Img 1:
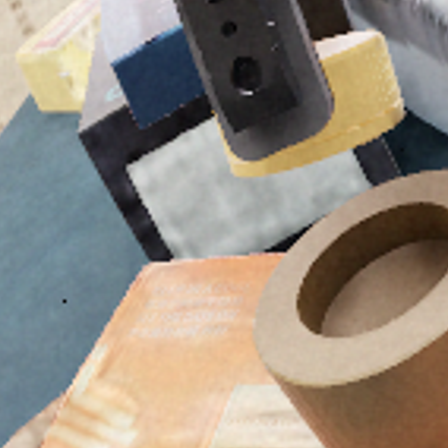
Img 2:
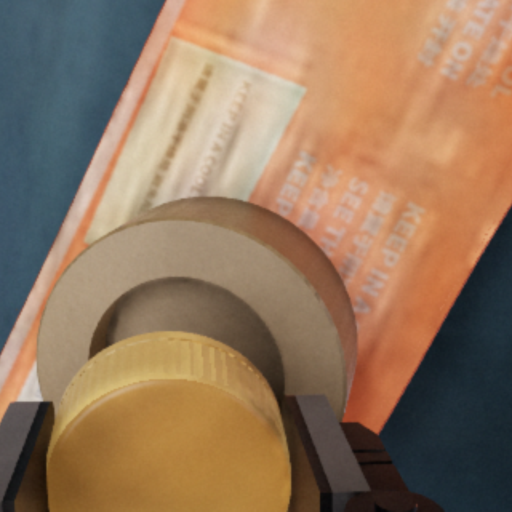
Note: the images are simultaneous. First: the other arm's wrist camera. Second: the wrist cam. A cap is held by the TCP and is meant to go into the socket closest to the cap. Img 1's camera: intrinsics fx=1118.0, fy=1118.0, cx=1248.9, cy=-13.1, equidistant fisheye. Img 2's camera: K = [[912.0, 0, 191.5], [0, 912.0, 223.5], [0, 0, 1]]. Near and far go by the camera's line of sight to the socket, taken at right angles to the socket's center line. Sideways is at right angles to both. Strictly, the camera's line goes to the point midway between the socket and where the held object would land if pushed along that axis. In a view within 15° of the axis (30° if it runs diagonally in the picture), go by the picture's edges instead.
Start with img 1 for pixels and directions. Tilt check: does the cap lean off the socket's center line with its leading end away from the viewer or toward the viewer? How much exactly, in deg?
Toward, 13°
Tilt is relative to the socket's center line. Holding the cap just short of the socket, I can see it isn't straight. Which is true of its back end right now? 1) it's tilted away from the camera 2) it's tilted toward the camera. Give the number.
1
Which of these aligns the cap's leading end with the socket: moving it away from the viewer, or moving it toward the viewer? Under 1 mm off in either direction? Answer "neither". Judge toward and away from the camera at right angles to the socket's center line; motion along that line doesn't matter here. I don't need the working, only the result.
Toward
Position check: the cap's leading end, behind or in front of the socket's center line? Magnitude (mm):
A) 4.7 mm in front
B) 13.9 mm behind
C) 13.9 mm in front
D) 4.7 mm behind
D
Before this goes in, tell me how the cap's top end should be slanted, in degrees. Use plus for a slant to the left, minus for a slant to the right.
+10°
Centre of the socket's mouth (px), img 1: (377, 266)
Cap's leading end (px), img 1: (318, 142)
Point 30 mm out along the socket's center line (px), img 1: (311, 145)
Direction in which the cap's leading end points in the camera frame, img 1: [0.14, 0.96, 0.22]
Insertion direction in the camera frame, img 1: [0.05, 0.87, 0.49]
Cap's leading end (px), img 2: (169, 434)
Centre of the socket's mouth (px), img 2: (183, 375)
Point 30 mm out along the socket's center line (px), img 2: (138, 435)
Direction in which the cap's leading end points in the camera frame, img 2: [-0.02, -0.29, 0.96]
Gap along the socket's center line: 27.9 mm
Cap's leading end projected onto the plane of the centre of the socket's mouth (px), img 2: (207, 379)
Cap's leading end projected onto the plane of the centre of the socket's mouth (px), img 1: (378, 252)
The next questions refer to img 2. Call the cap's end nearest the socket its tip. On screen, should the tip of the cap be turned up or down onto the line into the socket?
down
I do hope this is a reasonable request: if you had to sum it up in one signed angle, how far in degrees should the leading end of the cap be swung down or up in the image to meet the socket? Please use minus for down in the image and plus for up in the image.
-6°
